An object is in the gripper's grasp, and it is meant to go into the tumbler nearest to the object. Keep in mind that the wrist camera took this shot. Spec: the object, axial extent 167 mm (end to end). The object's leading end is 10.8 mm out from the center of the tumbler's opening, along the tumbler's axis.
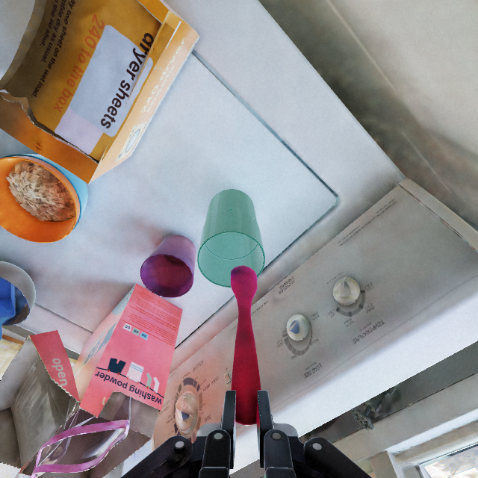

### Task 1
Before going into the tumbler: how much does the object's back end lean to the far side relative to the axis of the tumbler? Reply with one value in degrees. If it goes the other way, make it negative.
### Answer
-1.9
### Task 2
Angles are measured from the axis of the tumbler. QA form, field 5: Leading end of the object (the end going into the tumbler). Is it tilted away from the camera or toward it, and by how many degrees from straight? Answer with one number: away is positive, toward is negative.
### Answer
1.9°
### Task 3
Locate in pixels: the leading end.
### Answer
(243, 266)
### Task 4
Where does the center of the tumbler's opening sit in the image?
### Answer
(231, 261)
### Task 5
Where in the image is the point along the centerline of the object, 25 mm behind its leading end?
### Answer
(243, 279)
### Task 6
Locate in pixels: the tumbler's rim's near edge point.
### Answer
(230, 232)
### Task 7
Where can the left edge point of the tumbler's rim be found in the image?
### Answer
(198, 261)
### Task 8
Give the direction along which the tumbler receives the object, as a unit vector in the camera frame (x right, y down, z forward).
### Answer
[-0.02, -0.51, 0.86]
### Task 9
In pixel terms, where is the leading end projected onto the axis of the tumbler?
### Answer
(231, 266)
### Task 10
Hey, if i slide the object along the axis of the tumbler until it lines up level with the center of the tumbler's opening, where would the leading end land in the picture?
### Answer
(243, 260)
